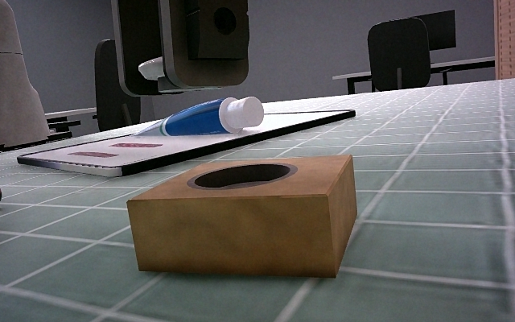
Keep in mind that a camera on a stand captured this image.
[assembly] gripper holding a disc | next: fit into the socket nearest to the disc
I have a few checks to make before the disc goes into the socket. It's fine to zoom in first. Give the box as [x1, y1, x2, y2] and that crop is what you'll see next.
[50, 0, 340, 290]
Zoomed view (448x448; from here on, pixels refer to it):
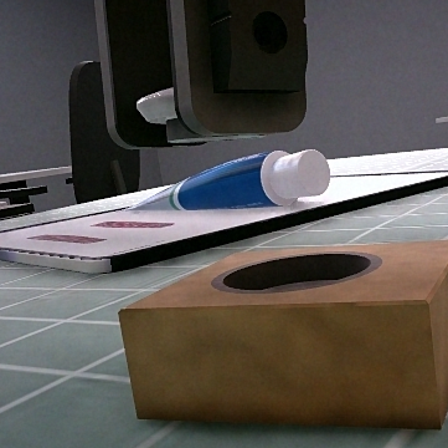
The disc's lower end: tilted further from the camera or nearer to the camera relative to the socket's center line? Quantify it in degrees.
3 degrees nearer
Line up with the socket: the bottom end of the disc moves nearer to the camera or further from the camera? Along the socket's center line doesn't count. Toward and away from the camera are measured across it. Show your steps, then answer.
Lower end at (217, 139), socket at (296, 270)
Gap along the axis ≈ 29.9 mm
Pushed straight in, it lands at (239, 286)
Its miss has a component of 7.9 px nearer to the camera
Scale that way ≈ 1.0 px/mm
Offset = 7.9 / 1.0 = 7.9 mm
Answer: further
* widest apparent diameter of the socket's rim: 150 px
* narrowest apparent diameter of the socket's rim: 31 px
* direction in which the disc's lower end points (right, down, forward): [0.06, 0.99, 0.12]
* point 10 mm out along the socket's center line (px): (291, 225)
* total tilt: 5 degrees
